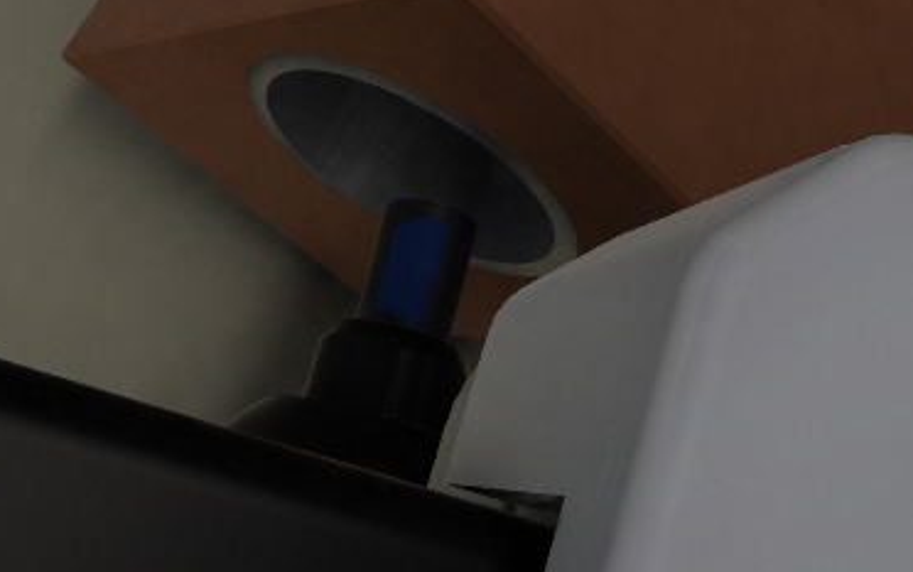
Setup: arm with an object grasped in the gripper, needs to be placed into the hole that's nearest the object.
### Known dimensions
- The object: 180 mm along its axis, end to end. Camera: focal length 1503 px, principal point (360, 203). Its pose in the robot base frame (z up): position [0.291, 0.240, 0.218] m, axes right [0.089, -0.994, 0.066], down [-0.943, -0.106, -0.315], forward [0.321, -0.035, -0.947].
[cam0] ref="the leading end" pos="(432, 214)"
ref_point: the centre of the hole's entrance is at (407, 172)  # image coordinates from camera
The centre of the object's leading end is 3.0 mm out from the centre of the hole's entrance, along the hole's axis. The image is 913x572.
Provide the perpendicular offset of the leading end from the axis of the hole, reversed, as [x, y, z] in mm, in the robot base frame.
[1.9, 4.4, -0.1]
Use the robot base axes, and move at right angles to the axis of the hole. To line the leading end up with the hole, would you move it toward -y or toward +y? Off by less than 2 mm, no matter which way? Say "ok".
+y
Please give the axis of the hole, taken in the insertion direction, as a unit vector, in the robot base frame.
[0.91, -0.41, 0.00]
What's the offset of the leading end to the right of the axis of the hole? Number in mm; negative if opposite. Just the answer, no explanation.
5
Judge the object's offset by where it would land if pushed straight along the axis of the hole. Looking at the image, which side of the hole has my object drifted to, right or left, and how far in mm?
Right, 5 mm
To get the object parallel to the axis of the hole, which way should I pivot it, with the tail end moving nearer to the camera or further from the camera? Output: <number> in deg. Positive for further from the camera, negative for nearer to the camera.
-1
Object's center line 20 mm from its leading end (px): (385, 389)
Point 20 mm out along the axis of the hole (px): (318, 324)
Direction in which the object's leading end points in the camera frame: [0.26, -0.92, 0.28]
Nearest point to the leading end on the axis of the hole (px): (394, 194)
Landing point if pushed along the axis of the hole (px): (445, 192)
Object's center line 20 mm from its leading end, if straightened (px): (343, 370)
